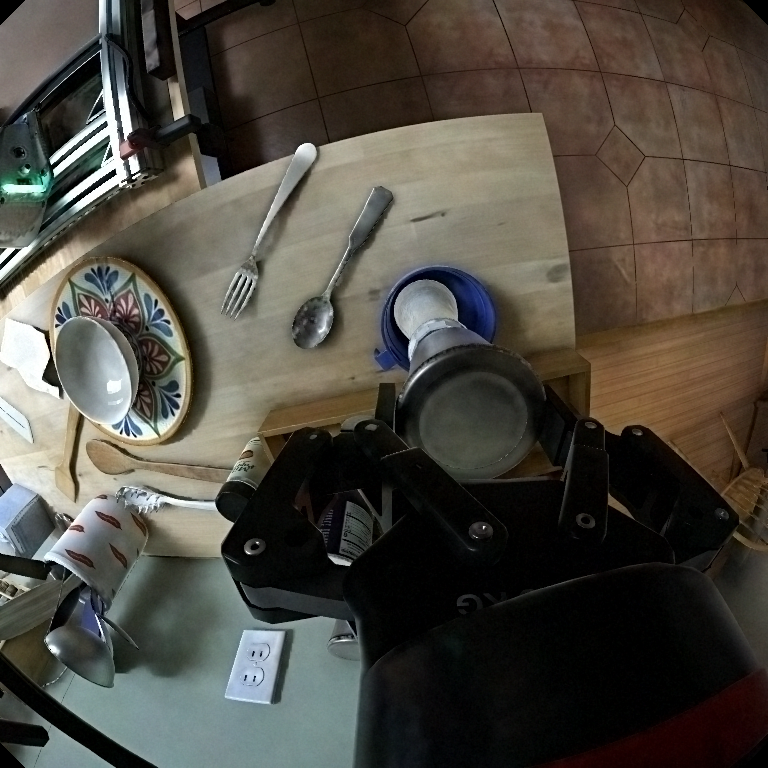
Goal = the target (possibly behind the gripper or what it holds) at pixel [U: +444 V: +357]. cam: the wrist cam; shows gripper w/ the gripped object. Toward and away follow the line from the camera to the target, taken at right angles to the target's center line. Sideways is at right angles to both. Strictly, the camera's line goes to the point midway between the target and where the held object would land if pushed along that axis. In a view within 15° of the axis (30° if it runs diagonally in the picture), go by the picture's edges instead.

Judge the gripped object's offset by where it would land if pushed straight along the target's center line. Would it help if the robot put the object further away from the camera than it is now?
Yes

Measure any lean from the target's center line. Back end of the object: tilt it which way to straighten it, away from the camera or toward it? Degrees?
Away from the camera, 1.8°

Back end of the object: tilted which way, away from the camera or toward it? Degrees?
Toward the camera, 1.8°

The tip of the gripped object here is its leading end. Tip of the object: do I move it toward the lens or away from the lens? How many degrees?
Toward the lens, 1.8°
